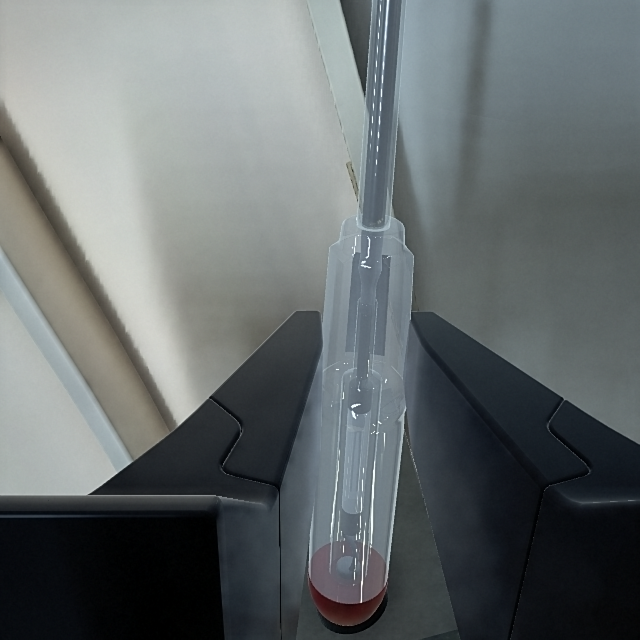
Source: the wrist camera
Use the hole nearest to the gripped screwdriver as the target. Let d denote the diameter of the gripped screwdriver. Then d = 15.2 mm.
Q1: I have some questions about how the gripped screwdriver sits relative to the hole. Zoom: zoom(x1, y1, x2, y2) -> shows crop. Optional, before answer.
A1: zoom(180, 320, 500, 640)
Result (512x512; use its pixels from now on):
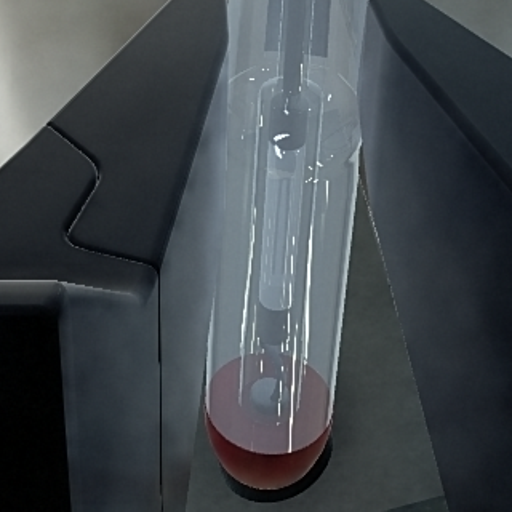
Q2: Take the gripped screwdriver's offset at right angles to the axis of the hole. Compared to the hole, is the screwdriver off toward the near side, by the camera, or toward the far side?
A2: Toward the near side, 11.6 mm.
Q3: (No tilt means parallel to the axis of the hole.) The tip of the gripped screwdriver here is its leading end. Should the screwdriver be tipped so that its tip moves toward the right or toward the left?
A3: Its tip should move toward the right.
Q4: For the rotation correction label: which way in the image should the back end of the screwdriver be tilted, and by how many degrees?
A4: Left, 18°
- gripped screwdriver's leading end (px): (265, 450)
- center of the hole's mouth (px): (274, 447)
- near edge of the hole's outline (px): (295, 495)
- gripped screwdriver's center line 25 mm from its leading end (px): (276, 296)
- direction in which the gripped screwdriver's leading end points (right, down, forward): [-0.03, 0.87, 0.49]
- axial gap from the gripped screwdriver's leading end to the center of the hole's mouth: 15.2 mm
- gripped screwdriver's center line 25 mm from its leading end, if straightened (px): (205, 313)
